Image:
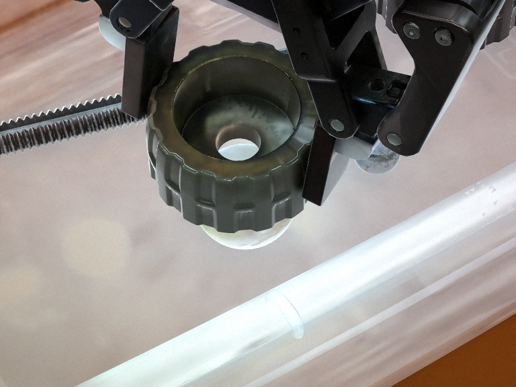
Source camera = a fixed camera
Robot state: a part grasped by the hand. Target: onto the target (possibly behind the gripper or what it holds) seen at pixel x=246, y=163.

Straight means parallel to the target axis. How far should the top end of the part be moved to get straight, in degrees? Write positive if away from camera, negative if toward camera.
+6°
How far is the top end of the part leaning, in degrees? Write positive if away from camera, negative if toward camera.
-6°
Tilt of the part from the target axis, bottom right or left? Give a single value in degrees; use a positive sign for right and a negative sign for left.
+3
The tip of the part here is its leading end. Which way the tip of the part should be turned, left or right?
It should be turned to the left.
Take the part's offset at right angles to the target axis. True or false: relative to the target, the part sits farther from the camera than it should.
False
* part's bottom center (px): [239, 158]
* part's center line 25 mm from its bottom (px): [236, 115]
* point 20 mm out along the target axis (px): [248, 124]
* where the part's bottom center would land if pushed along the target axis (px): [238, 164]
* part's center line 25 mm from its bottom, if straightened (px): [241, 109]
